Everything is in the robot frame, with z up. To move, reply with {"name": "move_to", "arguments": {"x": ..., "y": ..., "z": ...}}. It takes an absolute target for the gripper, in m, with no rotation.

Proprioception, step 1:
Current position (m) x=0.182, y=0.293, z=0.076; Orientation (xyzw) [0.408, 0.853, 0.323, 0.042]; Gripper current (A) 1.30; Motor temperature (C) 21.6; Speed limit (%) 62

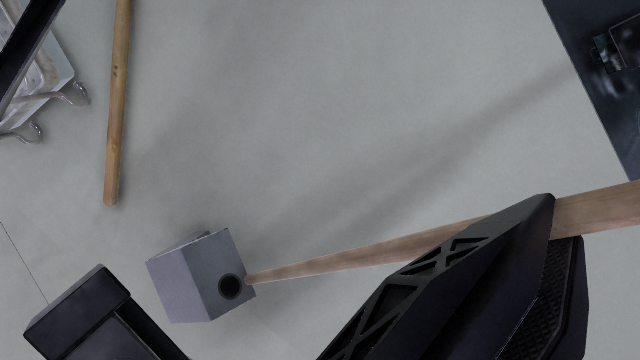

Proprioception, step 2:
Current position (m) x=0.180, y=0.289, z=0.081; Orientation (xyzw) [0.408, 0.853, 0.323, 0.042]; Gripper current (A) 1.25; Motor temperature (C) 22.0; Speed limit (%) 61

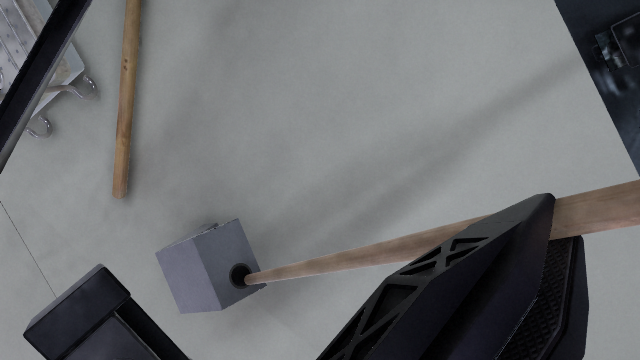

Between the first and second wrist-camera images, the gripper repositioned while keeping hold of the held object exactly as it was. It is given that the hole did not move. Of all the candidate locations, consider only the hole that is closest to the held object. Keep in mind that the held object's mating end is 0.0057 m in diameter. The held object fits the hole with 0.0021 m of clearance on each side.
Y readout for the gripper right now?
0.289 m
